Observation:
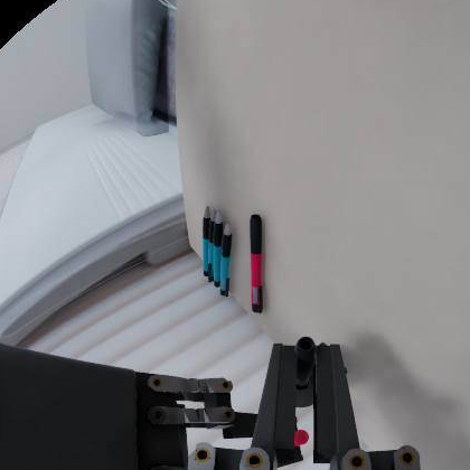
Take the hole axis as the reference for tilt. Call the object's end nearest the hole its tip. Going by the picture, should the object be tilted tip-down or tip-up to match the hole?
tip-up
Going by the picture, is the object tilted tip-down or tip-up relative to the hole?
tip-down
